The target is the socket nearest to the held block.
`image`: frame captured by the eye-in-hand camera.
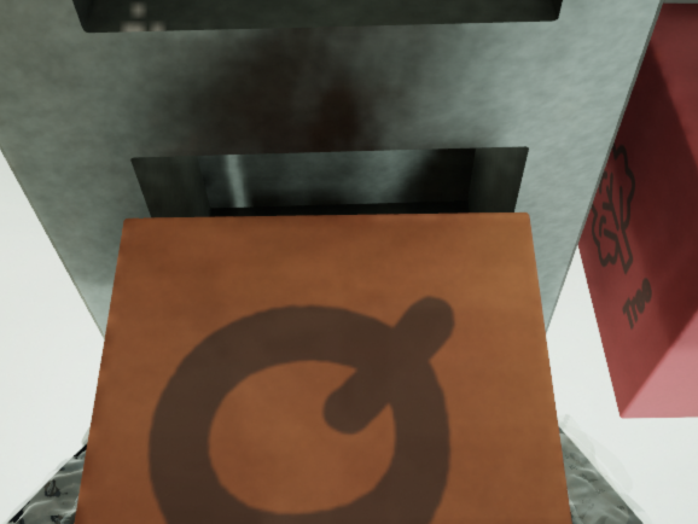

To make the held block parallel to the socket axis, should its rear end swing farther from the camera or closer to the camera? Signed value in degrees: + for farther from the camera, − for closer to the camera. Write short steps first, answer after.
If it were straight, the held block would be seen about 59° from end-on
It's seen about 66° from end-on
Its rear end leans 66 - 59 = 7° farther from the camera, so its leading end points closer to the camera
Answer: -7
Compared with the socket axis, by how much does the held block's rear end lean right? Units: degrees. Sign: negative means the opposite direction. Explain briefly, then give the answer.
Leading end at (335, 293)
30 mm back along its center line: (334, 507)
If it were straight, that would be at (337, 500)
The difference has a component of 3.4 px left
At about 7.84 px/mm, that's 3.4 / 7.84 = 0.4 mm
Its rear end leans asin(0.4 / 30) = 1° that way, so its leading end points right
Answer: -1
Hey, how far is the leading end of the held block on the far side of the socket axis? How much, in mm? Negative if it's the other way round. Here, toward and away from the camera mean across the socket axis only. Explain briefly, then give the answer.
Leading end at (335, 293), socket at (336, 259)
Gap along the axis ≈ 6.2 mm
Pushed straight in, it lands at (335, 258)
Its miss has a component of 1.2 px closer to the camera
Scale that way ≈ 3.56 px/mm
Offset = 1.2 / 3.56 = 0.3 mm
Answer: -0.3
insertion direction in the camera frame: [-0.04, -0.78, 0.63]
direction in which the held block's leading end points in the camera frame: [-0.02, -0.85, 0.53]
